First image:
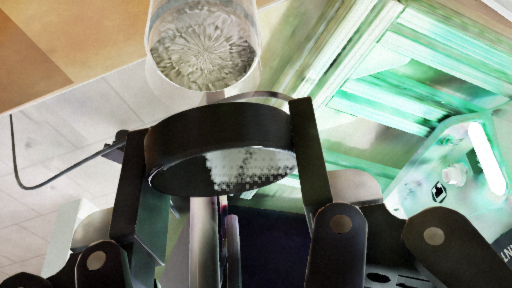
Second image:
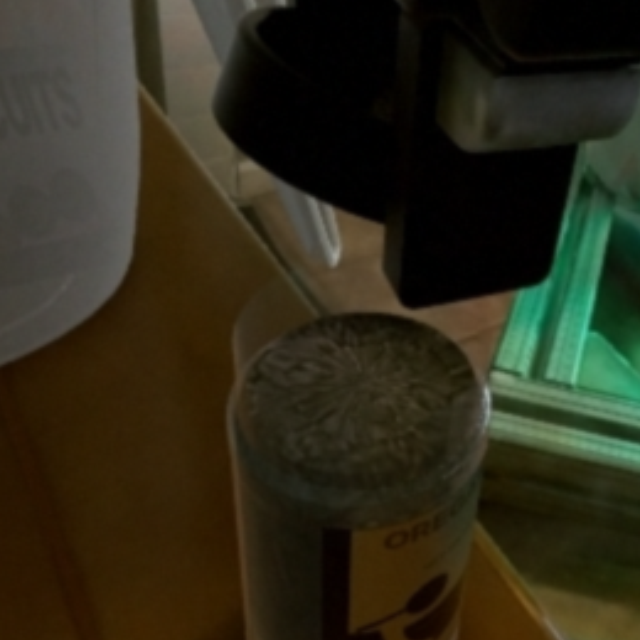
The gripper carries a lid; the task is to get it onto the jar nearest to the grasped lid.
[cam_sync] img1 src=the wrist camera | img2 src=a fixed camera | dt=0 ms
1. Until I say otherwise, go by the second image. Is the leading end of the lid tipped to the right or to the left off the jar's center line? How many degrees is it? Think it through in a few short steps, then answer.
Leading end at [372, 152]
10 mm back along its center line: [397, 91]
If it were straight, that would be at [374, 89]
The difference has a component of 22.9 px to the right
At about 7.31 px/mm, that's 22.9 / 7.31 = 3.1 mm
Its rear end leans asin(3.1 / 10) = 18° that way, so its leading end points to the left
So: left, 18°

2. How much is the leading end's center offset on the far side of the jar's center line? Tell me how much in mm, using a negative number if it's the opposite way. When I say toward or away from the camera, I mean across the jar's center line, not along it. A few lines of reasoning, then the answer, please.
The second image: leading end at [372, 152], jar at [365, 383]
The first image: leading end at [220, 137], jar at [204, 53]
Let g be the gap along the axis, d the offset away from the second image's camera, and s the offset to the right in the second image
s ≈ -0.2 mm
In the second image it looks 33.0 mm out along the axis: 0.71 g + 0.71 d = 33.0
In the first image it looks 4.9 mm across the axis (right is positive): 1.0 d - 0.03 s = 4.9
Solving: g = 41.6 mm, d = 4.9 mm
So: 4.9

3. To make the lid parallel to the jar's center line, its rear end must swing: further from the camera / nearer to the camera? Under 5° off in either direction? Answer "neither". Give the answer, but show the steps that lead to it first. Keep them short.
If it were straight, the lid would be seen about 61° from end-on
It's seen about 69° from end-on
Its rear end leans 69 - 61 = 8° further from the camera, so its leading end points nearer to the camera
So: nearer
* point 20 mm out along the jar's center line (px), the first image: [204, 89]
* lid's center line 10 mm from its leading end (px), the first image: [225, 168]
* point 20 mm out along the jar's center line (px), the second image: [368, 290]
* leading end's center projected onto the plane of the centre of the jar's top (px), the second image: [364, 363]
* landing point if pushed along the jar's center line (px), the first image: [217, 53]
